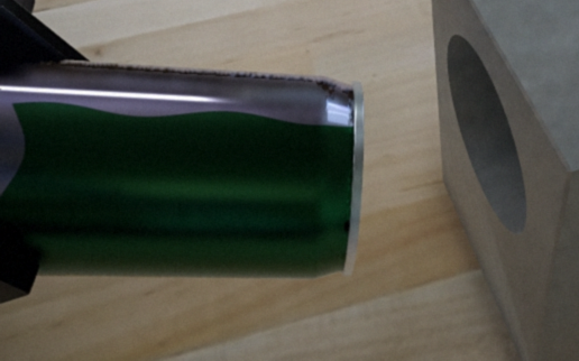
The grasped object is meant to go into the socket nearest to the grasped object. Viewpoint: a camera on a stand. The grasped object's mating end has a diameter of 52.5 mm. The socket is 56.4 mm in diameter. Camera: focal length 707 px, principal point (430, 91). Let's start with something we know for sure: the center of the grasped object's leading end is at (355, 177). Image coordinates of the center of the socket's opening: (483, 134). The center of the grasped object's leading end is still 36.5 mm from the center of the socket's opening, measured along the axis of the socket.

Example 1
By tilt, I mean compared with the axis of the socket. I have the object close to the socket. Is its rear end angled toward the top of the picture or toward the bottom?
Top
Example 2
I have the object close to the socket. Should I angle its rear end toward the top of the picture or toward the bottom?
Bottom
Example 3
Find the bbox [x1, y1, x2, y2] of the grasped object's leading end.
[347, 81, 364, 275]
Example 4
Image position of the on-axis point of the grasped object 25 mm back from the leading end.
(257, 173)
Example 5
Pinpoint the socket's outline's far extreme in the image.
(463, 140)
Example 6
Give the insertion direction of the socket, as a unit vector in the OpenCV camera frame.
[0.94, -0.29, 0.18]
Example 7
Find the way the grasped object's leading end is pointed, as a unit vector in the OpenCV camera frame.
[0.98, 0.06, 0.17]
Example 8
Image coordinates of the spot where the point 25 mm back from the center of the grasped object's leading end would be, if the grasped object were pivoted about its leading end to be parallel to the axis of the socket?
(261, 206)
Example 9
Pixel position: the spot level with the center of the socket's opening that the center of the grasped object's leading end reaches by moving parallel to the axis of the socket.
(483, 136)
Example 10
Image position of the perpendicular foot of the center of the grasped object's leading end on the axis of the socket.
(354, 175)
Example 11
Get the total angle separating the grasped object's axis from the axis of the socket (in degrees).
19.8
